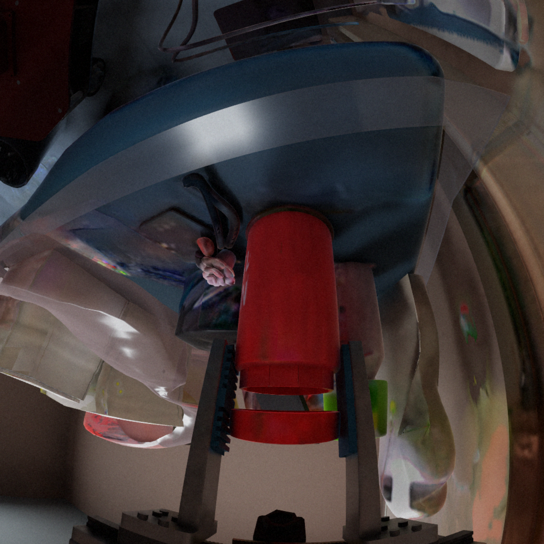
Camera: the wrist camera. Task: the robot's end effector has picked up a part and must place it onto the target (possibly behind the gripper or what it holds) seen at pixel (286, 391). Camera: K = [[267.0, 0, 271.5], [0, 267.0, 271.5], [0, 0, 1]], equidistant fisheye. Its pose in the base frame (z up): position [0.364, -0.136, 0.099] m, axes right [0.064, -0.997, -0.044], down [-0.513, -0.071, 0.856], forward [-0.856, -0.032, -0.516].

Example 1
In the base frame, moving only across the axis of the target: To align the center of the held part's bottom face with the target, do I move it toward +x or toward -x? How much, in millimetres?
Can't tell exactly from this view: somewhere between 9.0 mm -x and 4.0 mm +x. A closer look or another angle would help.
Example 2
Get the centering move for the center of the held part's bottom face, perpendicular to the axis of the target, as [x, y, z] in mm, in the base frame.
[0.0, -0.3, 0.0]
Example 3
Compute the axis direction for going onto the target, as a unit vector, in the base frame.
[0.00, 0.00, -1.00]
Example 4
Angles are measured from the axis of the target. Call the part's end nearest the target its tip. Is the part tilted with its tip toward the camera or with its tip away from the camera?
It's tilted 2° with its tip toward the camera.
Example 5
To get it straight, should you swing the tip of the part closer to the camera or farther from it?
farther
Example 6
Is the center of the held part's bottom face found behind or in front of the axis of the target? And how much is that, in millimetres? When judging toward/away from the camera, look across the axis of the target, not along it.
Can't tell exactly from this view: probably between 9.0 mm in front and 11.0 mm behind. A closer look or another angle would help.
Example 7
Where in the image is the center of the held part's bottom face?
(285, 411)
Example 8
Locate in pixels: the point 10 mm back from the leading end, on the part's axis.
(284, 433)
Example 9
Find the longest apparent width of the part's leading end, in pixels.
110 px
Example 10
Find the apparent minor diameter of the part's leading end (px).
3 px
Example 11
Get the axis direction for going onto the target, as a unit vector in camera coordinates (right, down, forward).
[0.04, -0.86, 0.52]
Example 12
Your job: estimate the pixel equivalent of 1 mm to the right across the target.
2.3
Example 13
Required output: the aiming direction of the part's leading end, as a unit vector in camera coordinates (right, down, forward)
[0.04, -0.88, 0.48]
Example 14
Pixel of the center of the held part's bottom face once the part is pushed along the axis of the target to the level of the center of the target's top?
(286, 391)
